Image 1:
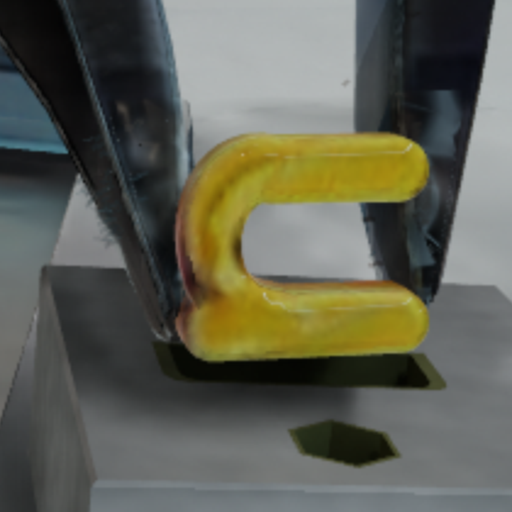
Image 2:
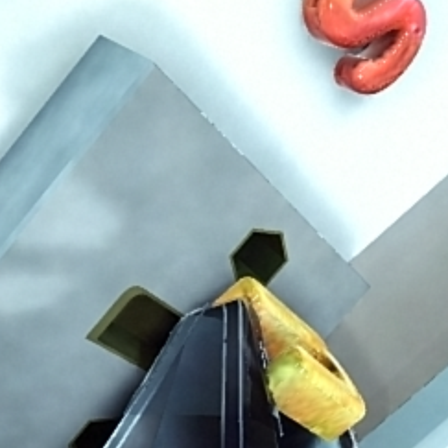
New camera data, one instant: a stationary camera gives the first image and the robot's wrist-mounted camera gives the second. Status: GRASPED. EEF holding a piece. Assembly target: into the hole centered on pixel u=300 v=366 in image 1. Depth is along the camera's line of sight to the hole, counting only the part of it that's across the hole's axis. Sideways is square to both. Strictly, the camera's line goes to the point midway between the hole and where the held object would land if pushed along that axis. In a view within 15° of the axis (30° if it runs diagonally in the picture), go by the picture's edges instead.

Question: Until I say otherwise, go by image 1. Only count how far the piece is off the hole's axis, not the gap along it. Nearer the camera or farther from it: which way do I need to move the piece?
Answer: Farther from it.
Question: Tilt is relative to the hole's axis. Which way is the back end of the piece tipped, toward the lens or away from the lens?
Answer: Away from the lens
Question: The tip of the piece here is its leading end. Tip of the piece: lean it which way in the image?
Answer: Left
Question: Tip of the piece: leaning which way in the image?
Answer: Right
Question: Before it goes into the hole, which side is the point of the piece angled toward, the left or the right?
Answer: It's angled toward the right.
